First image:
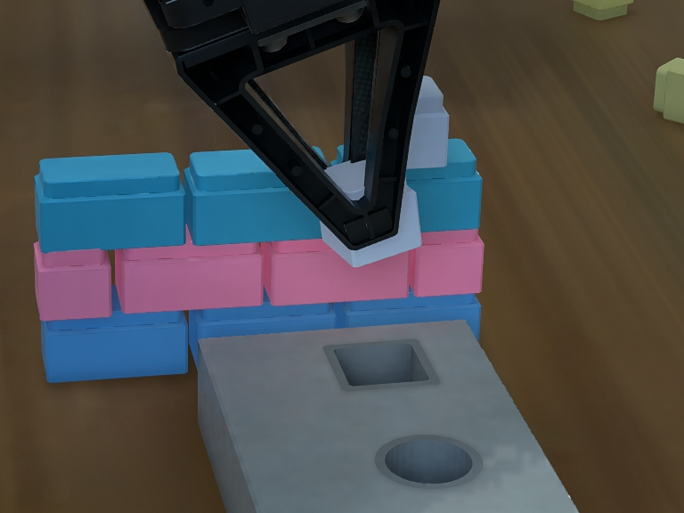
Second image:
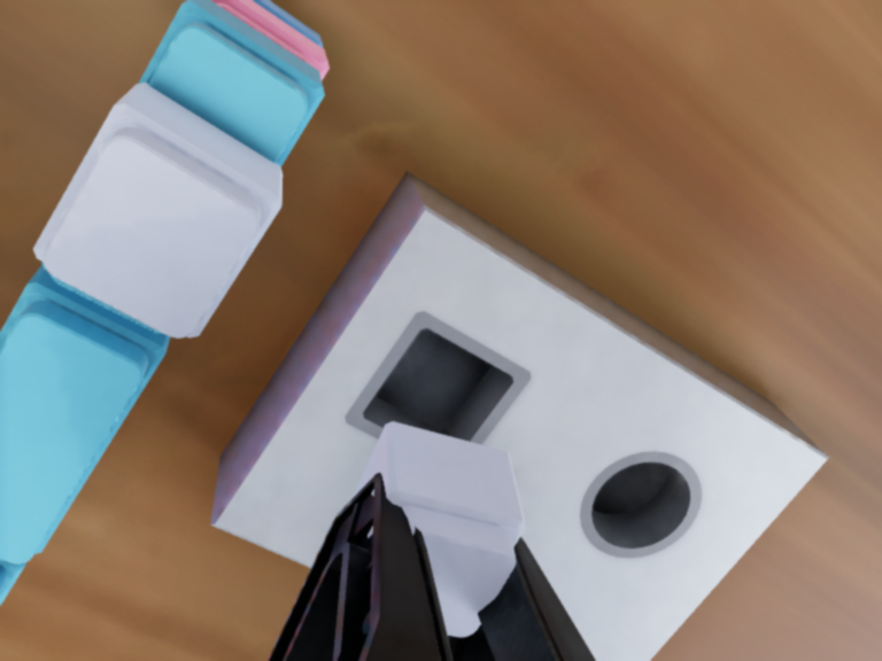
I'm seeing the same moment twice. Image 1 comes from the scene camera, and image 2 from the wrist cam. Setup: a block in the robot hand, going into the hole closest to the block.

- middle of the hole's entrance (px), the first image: [380, 364]
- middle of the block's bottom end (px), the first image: [372, 243]
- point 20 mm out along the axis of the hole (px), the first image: [383, 296]
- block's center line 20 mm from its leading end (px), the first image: [363, 174]
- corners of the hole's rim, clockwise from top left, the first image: [332, 349], [410, 343], [430, 380], [349, 386]
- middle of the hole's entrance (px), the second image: [438, 397]
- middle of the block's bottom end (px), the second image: [426, 484]
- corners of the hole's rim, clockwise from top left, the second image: [423, 325], [516, 378], [453, 463], [360, 416]
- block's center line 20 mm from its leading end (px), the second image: [436, 583]
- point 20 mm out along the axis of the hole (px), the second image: [456, 452]
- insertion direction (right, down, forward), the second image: [-0.15, -0.40, 0.91]
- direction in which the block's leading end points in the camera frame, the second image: [-0.08, -0.52, 0.85]
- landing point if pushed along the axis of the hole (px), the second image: [402, 388]
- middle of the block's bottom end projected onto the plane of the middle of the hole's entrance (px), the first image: [368, 353]
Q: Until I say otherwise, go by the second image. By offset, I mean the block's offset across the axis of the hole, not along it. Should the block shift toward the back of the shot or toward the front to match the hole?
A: Toward the back
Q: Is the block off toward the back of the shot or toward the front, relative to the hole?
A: Toward the front
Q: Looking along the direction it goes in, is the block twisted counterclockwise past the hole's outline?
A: Yes.
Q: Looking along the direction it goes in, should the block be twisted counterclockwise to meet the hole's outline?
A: No.
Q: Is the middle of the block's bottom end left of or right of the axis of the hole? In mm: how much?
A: left, 6.1 mm
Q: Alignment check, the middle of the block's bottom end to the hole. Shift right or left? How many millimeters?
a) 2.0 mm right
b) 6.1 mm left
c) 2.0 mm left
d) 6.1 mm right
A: d
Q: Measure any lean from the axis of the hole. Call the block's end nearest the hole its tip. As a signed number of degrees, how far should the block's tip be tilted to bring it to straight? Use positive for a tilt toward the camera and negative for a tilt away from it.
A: -7°
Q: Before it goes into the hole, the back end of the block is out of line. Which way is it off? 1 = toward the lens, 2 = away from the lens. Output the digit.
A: 2
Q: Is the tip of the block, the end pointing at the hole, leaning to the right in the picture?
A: Yes
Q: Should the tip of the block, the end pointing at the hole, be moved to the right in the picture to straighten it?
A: No
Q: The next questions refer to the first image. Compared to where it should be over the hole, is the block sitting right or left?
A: left
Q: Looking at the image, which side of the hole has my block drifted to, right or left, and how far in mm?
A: Left, 3.5 mm
